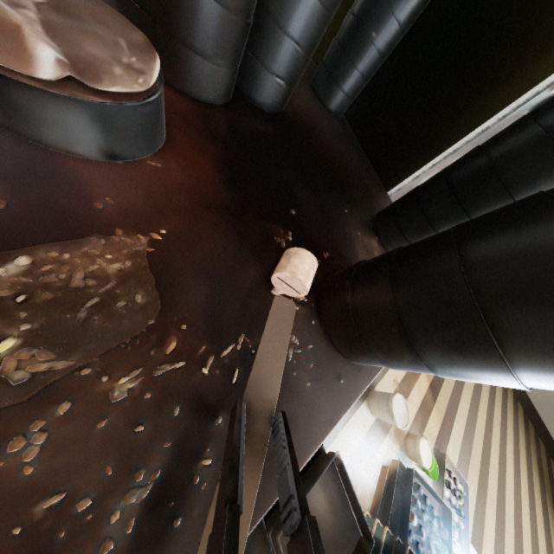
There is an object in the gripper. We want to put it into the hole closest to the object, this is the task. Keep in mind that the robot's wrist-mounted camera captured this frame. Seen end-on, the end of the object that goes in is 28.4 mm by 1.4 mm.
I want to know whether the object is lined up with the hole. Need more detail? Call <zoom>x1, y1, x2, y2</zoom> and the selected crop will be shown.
<zoom>190, 260, 350, 420</zoom>
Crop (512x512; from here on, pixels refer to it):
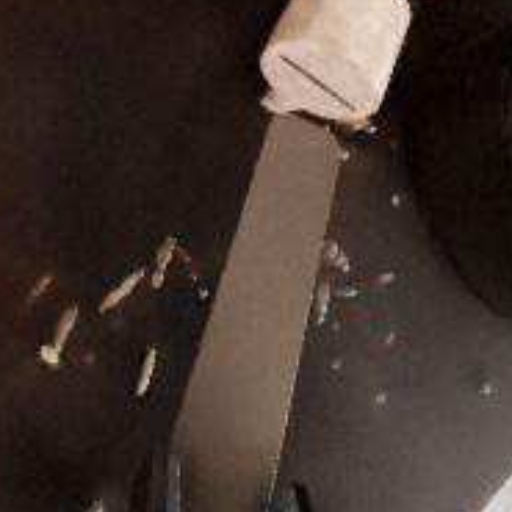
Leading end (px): (310, 122)
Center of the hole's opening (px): (318, 83)
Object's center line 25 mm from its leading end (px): (292, 189)
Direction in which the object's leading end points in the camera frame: [0.25, -0.80, 0.54]
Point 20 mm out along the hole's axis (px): (298, 128)
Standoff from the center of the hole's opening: 14.7 mm
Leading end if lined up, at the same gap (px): (303, 116)
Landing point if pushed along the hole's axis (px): (324, 89)
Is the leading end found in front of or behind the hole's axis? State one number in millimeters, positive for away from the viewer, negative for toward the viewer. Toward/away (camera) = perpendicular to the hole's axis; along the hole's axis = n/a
2.3
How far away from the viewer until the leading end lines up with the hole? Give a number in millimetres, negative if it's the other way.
-2.3
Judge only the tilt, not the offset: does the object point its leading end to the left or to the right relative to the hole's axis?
Left
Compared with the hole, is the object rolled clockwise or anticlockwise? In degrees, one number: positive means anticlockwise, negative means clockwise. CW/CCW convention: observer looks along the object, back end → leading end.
5
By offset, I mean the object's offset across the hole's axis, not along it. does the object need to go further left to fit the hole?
yes
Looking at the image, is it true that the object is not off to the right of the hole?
No
